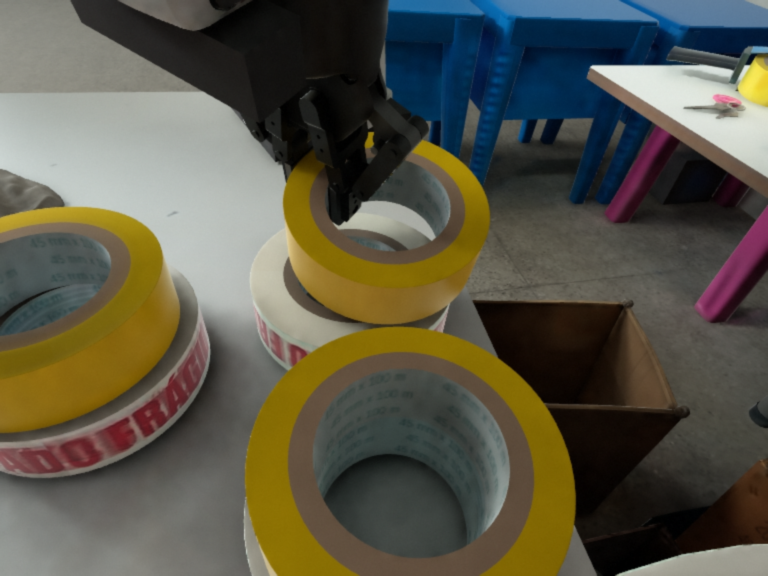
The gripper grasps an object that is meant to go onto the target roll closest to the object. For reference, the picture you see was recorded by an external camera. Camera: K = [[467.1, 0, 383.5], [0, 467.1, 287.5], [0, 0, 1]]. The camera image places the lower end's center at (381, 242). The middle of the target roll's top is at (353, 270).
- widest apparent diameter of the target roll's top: 203 px
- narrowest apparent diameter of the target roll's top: 138 px
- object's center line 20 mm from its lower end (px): (384, 223)
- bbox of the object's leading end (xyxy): [287, 176, 472, 324]
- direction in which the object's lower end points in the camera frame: [-0.10, 0.54, 0.84]
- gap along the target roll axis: 16.0 mm
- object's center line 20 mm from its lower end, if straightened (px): (384, 219)
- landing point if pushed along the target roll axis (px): (380, 260)
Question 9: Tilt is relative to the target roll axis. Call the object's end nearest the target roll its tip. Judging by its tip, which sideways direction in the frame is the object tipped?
Left
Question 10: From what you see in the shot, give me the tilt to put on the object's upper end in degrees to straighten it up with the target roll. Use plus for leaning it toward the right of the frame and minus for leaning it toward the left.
-2°
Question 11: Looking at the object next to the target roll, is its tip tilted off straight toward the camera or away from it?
Its tip is tilted off away from the camera.
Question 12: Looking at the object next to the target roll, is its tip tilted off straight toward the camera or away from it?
Its tip is tilted off away from the camera.
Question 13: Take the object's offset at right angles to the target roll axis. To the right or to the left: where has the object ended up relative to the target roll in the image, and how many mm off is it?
To the right, 18.6 mm
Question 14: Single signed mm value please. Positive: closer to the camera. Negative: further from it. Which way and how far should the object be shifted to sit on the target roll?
13.3
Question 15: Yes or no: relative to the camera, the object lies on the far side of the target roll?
Yes
